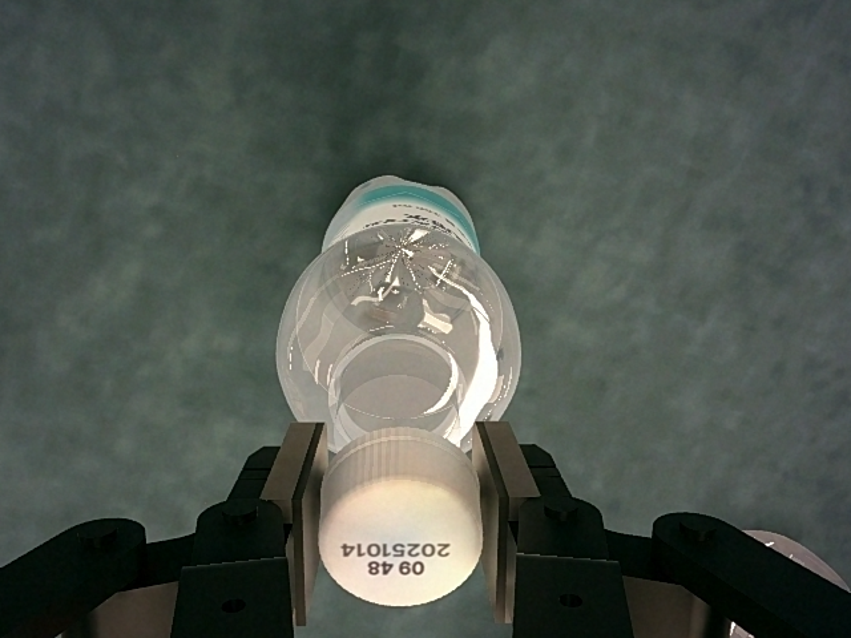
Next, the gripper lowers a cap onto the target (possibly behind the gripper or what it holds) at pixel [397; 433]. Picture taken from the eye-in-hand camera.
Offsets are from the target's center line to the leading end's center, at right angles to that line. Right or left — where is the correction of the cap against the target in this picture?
Left

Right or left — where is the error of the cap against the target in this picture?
Right

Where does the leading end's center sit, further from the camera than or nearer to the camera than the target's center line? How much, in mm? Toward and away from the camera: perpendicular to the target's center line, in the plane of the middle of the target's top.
9.8 mm further

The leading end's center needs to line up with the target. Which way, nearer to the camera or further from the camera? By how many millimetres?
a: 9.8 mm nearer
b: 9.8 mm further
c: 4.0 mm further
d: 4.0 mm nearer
a

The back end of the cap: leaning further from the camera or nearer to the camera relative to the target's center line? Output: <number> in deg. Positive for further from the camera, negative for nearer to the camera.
6

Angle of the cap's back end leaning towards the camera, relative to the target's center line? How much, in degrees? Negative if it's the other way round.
-6

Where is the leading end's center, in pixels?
(400, 493)

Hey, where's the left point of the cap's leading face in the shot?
(320, 493)

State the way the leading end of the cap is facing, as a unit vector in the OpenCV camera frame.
[-0.03, -0.42, 0.91]

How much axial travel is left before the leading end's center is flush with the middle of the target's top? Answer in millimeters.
5.8 mm

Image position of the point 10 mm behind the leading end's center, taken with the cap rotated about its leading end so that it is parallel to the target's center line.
(400, 523)

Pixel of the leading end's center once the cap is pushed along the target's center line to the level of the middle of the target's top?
(400, 478)
